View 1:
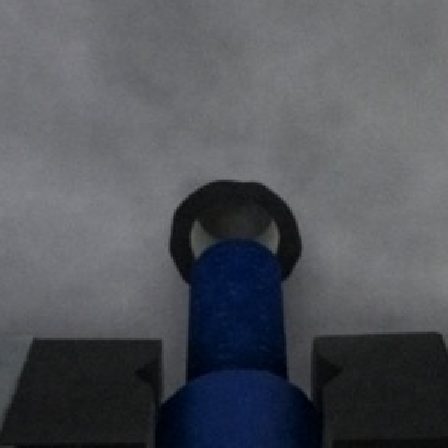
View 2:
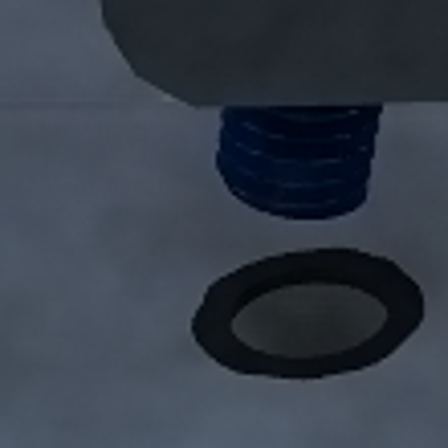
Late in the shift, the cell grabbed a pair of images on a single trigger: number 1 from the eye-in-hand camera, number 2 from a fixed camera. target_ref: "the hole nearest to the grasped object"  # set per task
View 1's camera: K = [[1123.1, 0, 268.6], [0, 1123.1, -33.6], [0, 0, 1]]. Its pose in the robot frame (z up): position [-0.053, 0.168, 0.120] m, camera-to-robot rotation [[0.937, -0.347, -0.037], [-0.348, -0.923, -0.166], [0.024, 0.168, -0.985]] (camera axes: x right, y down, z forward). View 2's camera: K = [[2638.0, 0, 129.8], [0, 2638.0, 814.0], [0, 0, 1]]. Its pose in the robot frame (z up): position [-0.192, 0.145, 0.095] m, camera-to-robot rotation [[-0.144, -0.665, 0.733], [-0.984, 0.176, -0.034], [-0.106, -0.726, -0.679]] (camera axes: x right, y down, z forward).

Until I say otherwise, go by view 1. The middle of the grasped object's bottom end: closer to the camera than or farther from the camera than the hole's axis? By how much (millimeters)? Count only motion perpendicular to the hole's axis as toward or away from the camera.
Closer, 0.5 mm
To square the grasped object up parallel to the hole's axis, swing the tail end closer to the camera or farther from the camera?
Closer
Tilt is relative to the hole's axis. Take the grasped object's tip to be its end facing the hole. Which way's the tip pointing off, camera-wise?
Toward the camera.
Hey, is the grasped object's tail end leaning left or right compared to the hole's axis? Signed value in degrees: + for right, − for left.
1
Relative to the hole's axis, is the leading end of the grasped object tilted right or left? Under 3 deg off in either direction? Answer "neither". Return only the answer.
neither
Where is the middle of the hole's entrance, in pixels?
(234, 241)
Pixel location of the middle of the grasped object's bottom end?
(235, 272)
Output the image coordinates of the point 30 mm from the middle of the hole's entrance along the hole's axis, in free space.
(232, 410)
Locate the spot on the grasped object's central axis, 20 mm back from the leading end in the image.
(238, 435)
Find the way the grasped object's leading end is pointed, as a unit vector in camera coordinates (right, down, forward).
[-0.04, -0.36, 0.93]
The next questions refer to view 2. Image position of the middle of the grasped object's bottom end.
(291, 179)
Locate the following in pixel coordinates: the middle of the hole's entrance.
(308, 312)
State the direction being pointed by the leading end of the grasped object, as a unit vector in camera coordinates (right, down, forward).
[-0.09, 0.71, 0.70]
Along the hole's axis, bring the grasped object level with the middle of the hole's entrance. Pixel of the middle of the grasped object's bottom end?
(300, 310)
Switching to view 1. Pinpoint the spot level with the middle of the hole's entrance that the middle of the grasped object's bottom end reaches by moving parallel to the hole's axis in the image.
(236, 236)
